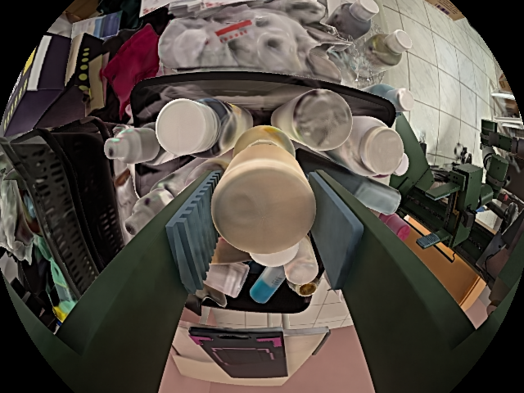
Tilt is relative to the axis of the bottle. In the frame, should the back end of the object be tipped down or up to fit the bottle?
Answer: up
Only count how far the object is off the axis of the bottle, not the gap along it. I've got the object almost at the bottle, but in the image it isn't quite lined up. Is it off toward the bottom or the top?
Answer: bottom
